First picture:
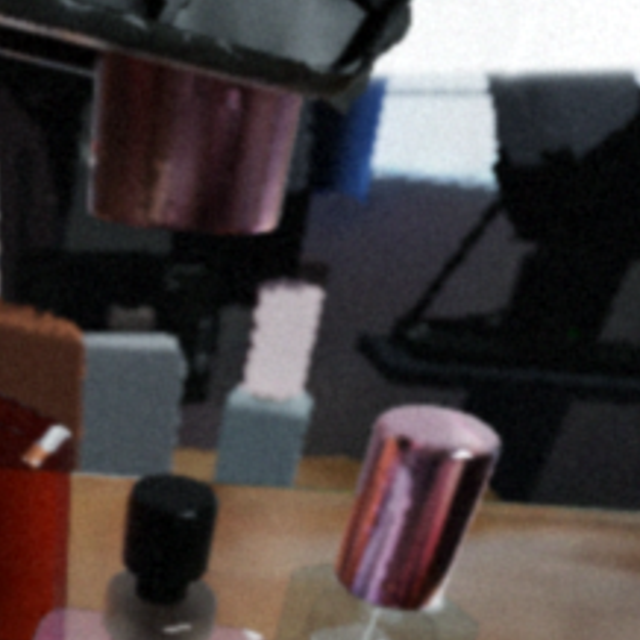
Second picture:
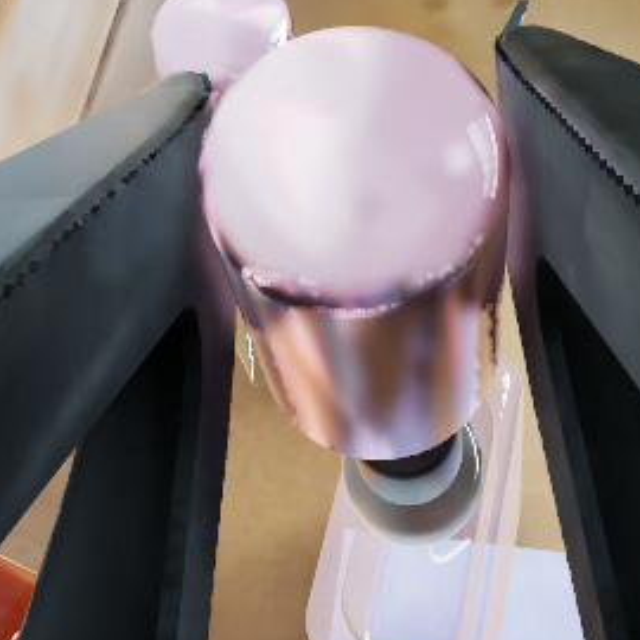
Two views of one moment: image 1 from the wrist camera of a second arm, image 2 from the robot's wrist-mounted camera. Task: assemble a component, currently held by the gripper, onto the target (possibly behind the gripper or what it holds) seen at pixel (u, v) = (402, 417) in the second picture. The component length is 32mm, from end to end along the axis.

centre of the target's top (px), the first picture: (173, 491)
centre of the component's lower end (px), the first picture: (182, 217)
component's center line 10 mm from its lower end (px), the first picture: (196, 98)
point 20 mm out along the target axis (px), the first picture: (196, 328)
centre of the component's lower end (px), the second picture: (379, 333)
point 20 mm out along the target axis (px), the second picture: (387, 345)
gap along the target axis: 30.9 mm
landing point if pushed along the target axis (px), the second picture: (403, 449)
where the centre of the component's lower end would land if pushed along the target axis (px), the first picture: (149, 492)
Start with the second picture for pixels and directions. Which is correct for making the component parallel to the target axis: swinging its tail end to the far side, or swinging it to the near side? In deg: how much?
far side, 1 deg
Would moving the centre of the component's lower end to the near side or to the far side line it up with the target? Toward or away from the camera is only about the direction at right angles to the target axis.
far side
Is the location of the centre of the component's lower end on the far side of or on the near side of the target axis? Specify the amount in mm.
near side, 3.0 mm
